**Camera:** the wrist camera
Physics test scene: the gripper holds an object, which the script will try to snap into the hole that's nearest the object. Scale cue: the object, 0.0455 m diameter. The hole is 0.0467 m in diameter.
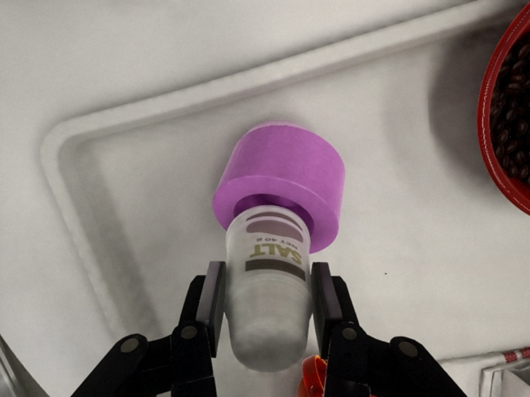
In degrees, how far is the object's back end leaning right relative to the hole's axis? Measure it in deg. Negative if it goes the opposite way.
9
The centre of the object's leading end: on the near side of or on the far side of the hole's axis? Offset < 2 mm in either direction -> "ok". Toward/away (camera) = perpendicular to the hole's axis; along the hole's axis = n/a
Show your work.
Leading end at [267, 241], hole at [273, 221]
Gap along the axis ≈ 13.1 mm
Pushed straight in, it lands at [273, 222]
Its miss has a component of 0.9 px to the far side
Scale that way ≈ 1.01 px/mm
Offset = 0.9 / 1.01 = 0.9 mm
Answer: ok
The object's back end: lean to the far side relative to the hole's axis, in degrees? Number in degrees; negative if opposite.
-25
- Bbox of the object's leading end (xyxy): [225, 204, 309, 274]
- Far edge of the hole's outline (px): [267, 242]
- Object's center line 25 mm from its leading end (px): [268, 271]
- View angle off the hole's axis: 55 deg
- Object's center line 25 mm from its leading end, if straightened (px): [256, 282]
